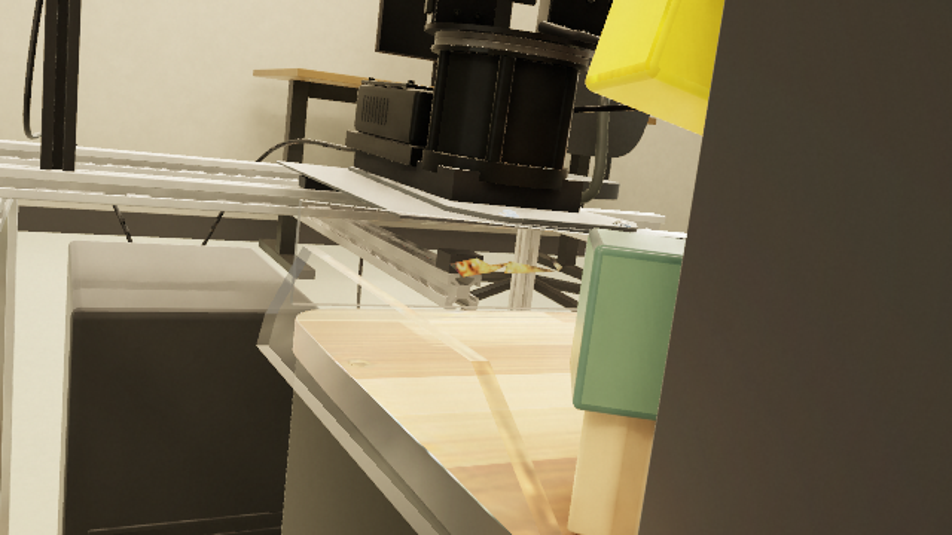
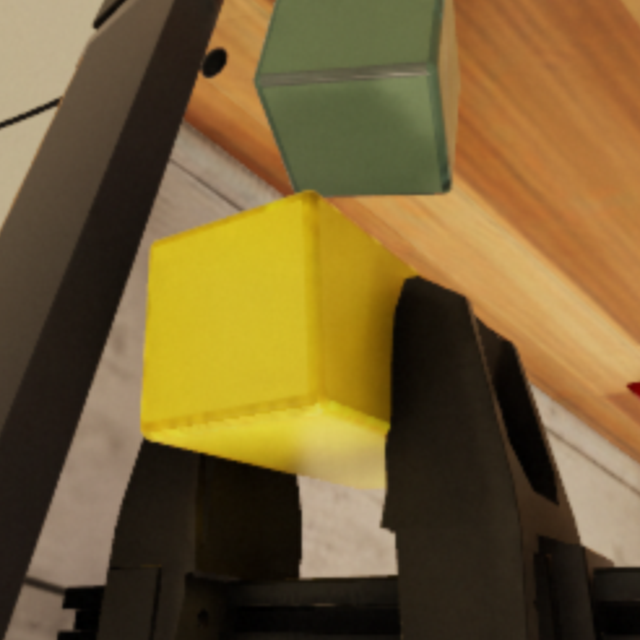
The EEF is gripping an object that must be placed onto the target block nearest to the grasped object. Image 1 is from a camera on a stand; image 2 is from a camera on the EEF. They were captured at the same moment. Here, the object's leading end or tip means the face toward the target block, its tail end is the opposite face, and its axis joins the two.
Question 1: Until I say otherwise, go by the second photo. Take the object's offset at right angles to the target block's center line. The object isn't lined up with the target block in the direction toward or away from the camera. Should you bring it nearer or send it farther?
Nearer

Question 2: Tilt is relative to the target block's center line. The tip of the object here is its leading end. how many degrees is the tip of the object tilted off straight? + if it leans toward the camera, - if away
+9°

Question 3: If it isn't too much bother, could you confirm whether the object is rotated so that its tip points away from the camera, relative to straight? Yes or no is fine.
No

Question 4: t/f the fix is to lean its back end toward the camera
true

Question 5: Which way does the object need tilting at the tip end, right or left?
Right

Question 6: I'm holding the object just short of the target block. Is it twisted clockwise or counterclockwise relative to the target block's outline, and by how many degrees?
Counterclockwise, 19 degrees.
